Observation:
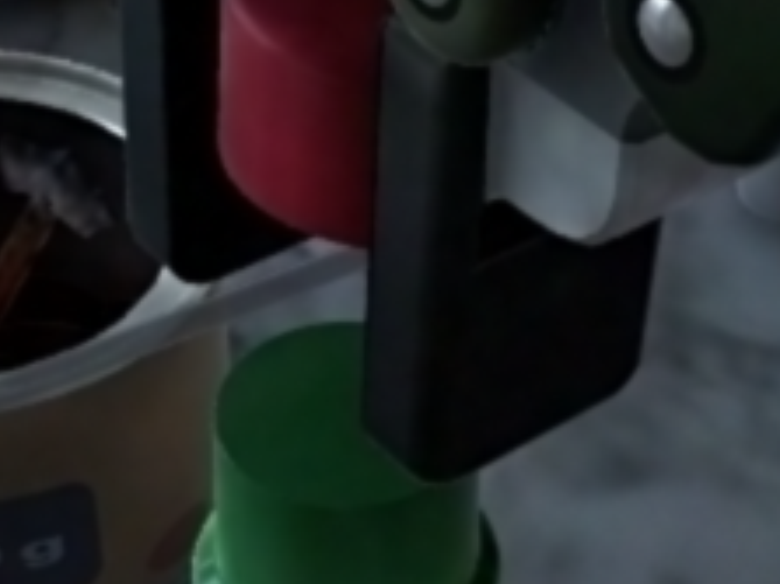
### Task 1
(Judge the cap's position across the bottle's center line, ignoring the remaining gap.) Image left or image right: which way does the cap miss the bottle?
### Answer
Image right
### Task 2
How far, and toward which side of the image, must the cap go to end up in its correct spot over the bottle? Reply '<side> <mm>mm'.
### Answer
left 3.0mm
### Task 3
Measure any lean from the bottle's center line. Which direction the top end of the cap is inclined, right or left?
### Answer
It is inclined to the right.
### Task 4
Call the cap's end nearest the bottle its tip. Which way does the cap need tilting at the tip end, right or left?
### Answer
Right
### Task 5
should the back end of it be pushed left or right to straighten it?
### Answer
left
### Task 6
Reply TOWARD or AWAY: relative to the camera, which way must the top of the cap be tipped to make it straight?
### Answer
TOWARD
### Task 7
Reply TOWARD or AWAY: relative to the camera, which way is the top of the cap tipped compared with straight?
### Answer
AWAY
